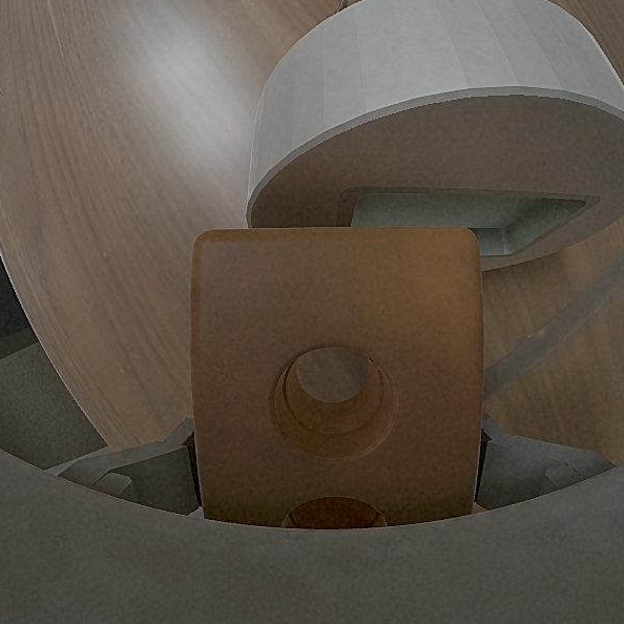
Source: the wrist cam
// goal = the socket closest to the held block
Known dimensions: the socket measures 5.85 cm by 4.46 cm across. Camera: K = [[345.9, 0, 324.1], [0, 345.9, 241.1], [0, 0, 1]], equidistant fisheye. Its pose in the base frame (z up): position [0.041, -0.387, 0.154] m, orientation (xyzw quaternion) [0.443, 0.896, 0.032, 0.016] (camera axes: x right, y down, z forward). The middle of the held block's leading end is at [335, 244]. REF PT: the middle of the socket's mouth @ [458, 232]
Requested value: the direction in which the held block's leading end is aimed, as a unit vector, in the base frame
[-0.76, -0.59, -0.26]
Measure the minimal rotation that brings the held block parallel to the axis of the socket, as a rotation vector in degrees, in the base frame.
[5, -6, 0]
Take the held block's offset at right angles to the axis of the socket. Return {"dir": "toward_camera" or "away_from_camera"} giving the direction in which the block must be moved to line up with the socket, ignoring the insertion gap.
{"dir": "away_from_camera"}
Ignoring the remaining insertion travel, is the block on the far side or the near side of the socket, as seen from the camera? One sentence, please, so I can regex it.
It is on the near side.
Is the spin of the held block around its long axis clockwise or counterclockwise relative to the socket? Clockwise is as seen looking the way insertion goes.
counterclockwise
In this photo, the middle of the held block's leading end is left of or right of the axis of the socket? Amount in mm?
left, 31 mm
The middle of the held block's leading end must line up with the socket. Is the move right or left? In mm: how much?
right, 31 mm
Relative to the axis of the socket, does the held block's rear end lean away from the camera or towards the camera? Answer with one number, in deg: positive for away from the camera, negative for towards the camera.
8
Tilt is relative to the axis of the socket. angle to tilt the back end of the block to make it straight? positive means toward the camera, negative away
+8°
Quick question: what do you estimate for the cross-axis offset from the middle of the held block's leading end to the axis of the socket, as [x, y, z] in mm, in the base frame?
[-18.4, 27.5, -6.1]
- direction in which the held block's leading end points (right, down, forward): [-0.01, -0.98, 0.19]
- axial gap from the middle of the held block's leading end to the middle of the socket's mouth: 5 mm
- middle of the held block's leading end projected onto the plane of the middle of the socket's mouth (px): [334, 224]
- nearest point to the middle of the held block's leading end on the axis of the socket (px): [460, 250]
